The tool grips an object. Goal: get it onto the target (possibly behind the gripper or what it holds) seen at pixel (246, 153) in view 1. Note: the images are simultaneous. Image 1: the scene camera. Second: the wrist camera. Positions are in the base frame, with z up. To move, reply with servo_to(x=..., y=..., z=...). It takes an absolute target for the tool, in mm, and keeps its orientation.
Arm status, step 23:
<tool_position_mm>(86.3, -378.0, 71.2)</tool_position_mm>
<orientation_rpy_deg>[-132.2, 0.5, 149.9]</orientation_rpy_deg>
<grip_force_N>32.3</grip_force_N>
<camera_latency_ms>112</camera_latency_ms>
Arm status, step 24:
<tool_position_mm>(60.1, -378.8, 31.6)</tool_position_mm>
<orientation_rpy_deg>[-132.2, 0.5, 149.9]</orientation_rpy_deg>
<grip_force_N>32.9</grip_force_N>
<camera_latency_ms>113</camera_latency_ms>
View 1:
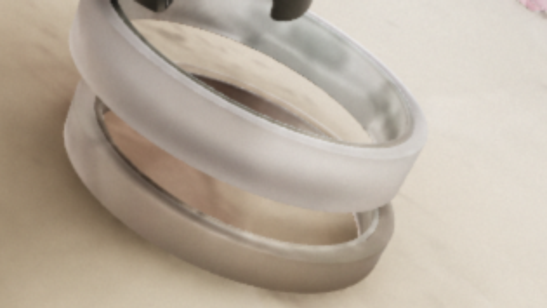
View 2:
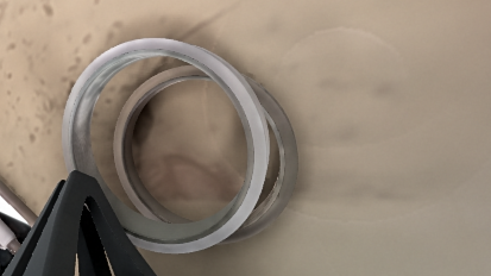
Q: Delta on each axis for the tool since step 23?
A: (-26.2, -0.8, -39.6)

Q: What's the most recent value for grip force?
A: 32.9 N

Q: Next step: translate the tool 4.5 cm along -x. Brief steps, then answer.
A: Now at (60.1, -378.8, 31.6)
Move by (-45.0, 0.0, 0.0)
x: 60.1 - 45.0 = 15.1
y: -378.8 + 0.0 = -378.8
z: 31.6 + 0.0 = 31.6
Final answer: servo_to(x=15.1, y=-378.8, z=31.6)
